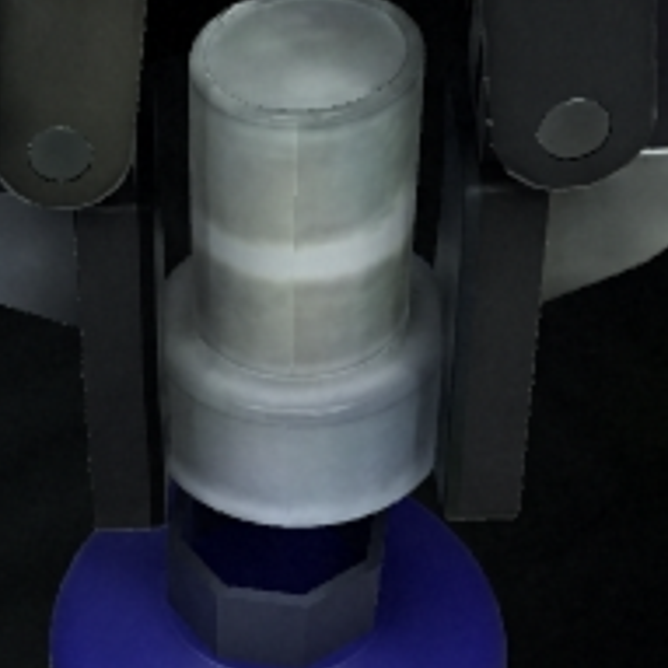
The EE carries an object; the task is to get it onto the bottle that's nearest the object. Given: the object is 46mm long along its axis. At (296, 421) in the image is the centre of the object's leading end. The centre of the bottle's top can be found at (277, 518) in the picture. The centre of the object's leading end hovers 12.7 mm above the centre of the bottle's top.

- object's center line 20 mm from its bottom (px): (299, 273)
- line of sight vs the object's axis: 44 deg
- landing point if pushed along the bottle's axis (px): (291, 498)

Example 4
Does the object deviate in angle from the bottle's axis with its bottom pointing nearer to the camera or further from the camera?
nearer

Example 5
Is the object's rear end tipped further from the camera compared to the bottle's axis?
yes

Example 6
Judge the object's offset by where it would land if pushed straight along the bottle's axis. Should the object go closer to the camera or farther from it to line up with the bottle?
Closer
